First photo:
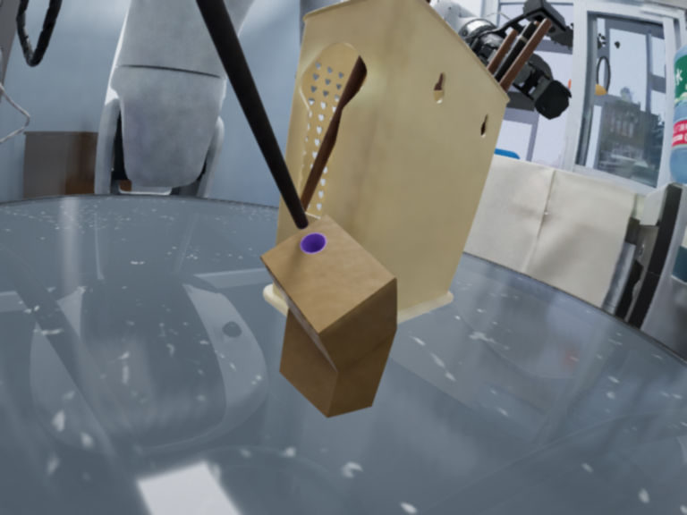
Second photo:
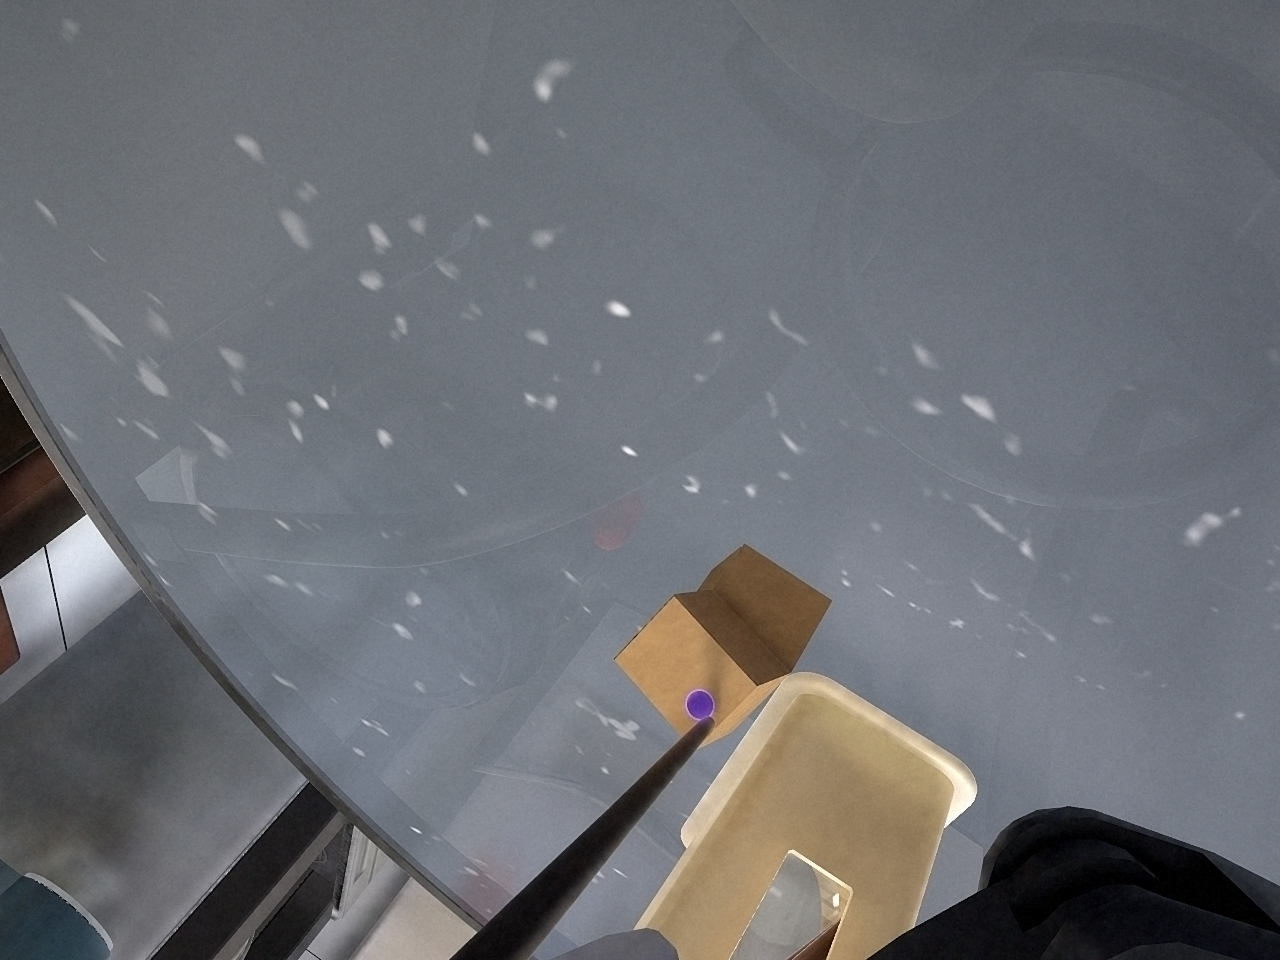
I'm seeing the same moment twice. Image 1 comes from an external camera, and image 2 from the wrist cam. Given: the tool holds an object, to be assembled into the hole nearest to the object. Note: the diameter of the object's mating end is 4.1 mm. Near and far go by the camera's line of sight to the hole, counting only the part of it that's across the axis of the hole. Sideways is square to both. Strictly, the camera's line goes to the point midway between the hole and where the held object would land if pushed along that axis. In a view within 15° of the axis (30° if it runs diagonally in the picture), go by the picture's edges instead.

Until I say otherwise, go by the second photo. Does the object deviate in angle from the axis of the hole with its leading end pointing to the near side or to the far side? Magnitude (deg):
Far side, 4°

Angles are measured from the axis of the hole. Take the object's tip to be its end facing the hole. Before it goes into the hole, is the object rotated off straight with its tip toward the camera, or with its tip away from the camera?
It's rotated with its tip away from the camera.

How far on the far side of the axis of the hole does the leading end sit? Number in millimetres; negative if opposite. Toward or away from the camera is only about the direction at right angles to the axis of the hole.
-1

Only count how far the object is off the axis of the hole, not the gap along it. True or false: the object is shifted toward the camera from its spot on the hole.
True

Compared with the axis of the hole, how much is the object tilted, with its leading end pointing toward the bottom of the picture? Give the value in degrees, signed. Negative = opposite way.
-7

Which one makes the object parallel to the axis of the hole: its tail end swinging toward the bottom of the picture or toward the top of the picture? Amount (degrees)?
Up, 7°

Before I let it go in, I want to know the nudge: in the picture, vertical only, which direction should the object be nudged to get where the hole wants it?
Up

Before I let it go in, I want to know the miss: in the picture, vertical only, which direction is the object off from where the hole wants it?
Down

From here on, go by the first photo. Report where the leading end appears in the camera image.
x=303, y=226

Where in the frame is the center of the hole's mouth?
x=313, y=242

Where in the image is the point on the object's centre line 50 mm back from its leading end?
x=229, y=49

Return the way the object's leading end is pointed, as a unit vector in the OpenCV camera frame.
[0.24, 0.67, 0.70]

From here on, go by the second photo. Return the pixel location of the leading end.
x=708, y=722

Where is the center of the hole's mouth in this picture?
x=699, y=704

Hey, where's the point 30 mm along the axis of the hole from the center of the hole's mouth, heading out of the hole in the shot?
x=653, y=723

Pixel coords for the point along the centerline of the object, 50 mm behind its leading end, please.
x=652, y=783

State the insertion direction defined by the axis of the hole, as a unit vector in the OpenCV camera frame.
[0.39, 0.05, 0.92]

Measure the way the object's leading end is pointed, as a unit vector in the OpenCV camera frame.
[0.28, -0.03, 0.96]

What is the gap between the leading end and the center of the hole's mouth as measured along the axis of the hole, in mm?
3 mm

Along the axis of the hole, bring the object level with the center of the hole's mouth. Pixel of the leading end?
x=712, y=720

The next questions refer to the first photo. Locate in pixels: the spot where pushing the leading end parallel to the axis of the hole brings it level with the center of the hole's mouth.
x=305, y=232
